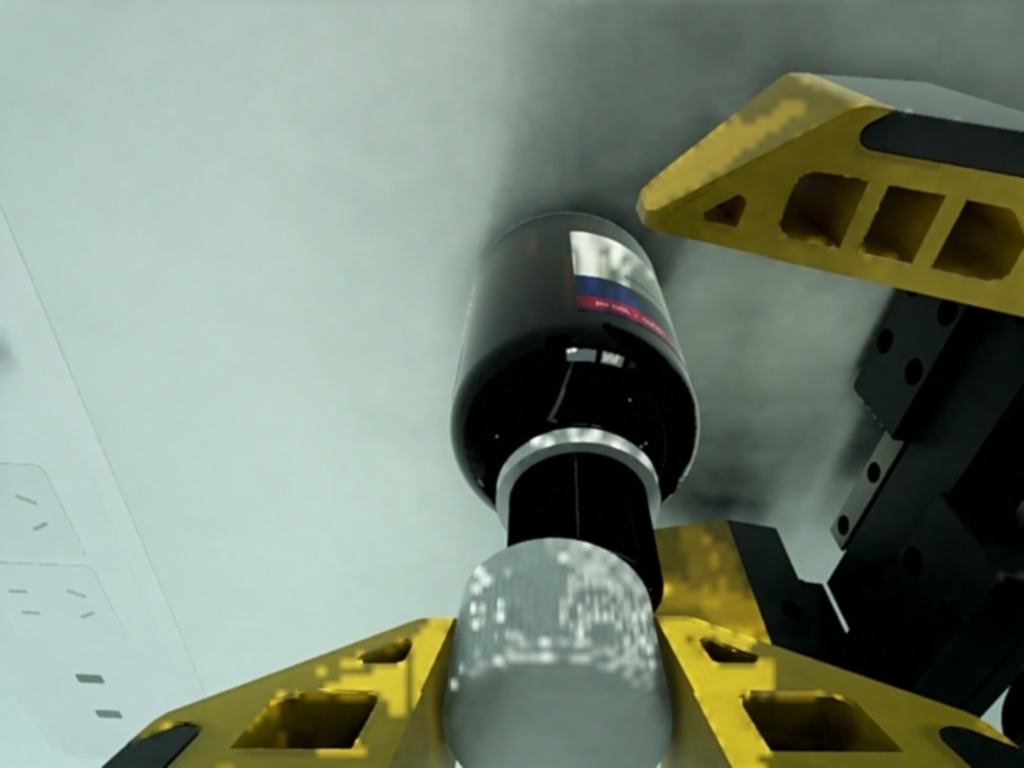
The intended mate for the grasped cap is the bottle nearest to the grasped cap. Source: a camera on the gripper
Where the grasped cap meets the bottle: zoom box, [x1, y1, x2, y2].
[330, 388, 710, 768]
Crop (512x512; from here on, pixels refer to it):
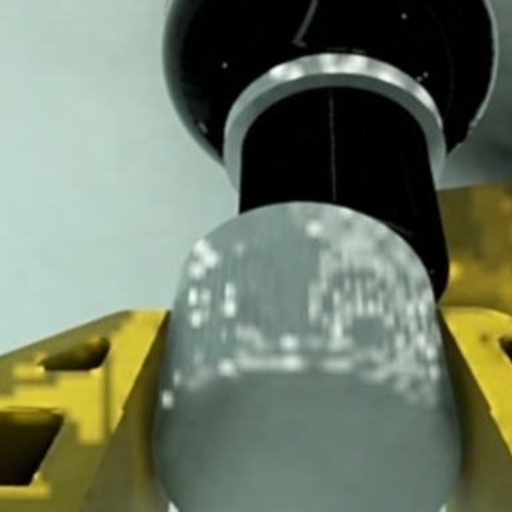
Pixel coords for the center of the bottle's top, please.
[341, 275]
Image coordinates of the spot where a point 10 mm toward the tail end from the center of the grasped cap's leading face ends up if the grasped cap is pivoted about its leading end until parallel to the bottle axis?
[304, 394]
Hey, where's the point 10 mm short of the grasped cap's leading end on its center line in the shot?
[303, 382]
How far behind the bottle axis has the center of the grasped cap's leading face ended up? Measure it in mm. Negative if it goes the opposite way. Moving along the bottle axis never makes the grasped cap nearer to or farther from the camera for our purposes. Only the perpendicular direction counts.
0
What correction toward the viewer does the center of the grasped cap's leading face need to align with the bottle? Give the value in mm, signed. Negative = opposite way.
0
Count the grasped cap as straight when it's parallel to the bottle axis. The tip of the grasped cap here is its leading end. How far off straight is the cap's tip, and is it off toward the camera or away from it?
10.4°, away from the camera
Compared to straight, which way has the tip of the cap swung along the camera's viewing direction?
Away from the camera
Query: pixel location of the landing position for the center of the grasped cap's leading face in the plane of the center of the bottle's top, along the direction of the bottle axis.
[301, 278]
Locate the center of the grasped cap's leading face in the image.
[302, 307]
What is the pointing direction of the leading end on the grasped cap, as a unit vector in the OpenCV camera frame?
[0.04, -0.41, 0.91]
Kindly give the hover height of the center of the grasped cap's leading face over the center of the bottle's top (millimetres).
4 mm
